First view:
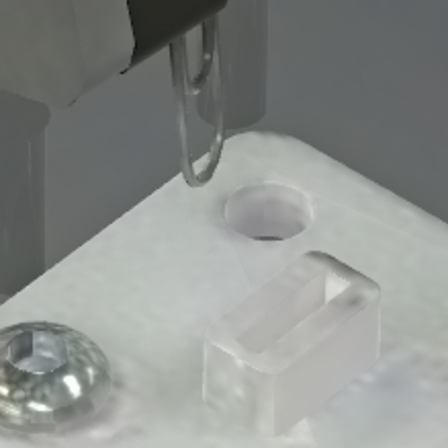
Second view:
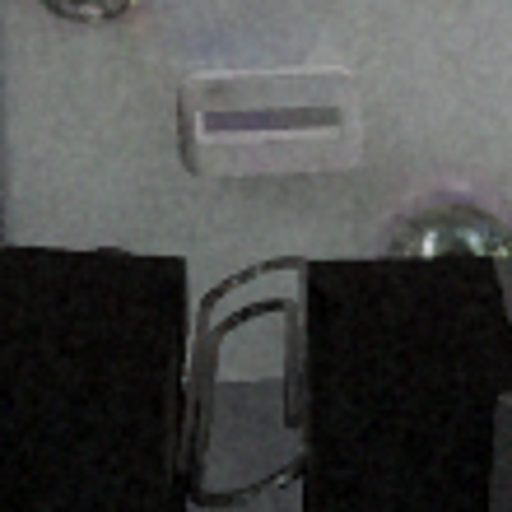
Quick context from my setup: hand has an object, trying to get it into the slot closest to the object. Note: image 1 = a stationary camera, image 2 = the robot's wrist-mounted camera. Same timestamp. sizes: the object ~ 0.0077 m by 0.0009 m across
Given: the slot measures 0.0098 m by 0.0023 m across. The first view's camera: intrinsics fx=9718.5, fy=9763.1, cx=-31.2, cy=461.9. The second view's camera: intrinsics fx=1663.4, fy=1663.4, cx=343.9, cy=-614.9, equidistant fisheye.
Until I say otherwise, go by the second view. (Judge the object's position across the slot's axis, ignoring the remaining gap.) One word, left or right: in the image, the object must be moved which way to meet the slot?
right

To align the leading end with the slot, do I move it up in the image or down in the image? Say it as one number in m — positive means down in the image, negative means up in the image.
-0.0091

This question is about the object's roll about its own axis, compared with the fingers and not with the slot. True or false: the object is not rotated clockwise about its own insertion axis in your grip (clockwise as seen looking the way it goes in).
True

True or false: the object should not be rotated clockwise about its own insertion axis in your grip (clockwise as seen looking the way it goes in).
False

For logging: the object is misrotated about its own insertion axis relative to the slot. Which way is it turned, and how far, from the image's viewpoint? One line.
counterclockwise 21 degrees

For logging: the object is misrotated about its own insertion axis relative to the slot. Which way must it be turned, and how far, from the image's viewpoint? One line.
clockwise 21 degrees

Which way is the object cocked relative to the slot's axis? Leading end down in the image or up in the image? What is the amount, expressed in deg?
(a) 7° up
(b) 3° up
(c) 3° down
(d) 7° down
a

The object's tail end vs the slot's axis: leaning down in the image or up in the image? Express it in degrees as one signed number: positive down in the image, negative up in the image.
7

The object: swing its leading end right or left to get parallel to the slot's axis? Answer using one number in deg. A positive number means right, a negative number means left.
0

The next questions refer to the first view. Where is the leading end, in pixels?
x=207, y=178

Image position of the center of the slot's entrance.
x=293, y=310

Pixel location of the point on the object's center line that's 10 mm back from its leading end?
x=196, y=59

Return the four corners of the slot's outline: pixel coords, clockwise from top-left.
x=234, y=338, x=325, y=268, x=351, y=282, x=259, y=352

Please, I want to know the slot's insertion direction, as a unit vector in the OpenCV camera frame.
[0.00, 0.74, 0.67]

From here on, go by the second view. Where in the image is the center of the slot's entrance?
x=269, y=125

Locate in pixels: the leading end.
x=256, y=268

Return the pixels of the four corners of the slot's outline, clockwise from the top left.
x=197, y=111, x=339, y=105, x=341, y=137, x=198, y=144

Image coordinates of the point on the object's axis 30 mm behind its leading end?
x=243, y=460

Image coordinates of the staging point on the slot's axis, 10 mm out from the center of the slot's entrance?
x=267, y=142

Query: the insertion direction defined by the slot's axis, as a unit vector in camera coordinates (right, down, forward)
[-0.03, 0.32, 0.95]

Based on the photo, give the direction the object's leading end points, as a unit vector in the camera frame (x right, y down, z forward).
[-0.03, 0.20, 0.98]

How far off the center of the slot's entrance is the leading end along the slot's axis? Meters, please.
0.0059 m

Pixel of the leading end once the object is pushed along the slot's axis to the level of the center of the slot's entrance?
x=258, y=252

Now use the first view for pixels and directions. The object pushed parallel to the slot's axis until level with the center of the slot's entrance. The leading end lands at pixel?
x=206, y=243
